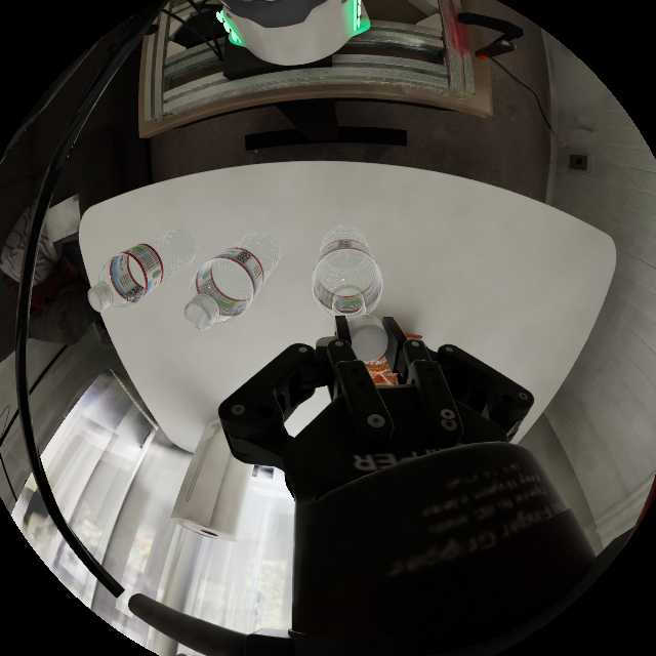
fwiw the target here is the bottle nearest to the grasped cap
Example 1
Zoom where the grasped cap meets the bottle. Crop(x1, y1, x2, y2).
crop(310, 260, 420, 370)
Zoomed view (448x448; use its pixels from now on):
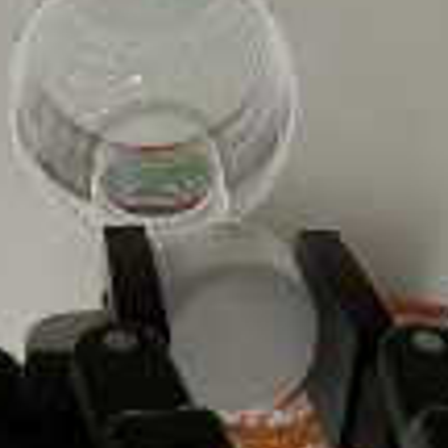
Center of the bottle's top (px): [157, 173]
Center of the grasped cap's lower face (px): [220, 300]
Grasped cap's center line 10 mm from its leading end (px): [229, 330]
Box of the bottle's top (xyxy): [79, 101, 234, 240]
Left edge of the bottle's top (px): [80, 180]
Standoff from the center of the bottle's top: 34 mm
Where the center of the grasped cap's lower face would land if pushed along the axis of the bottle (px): [207, 201]
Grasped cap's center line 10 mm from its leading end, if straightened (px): [224, 336]
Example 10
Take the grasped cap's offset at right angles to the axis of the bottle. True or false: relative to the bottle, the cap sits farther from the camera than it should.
True
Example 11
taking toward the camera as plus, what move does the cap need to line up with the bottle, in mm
+7 mm
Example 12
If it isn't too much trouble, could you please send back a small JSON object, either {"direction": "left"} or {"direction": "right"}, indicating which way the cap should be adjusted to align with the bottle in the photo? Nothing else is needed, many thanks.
{"direction": "left"}
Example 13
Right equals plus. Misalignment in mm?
9 mm
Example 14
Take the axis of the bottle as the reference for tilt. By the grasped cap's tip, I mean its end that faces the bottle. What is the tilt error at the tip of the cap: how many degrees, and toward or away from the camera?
5.7° away from the camera
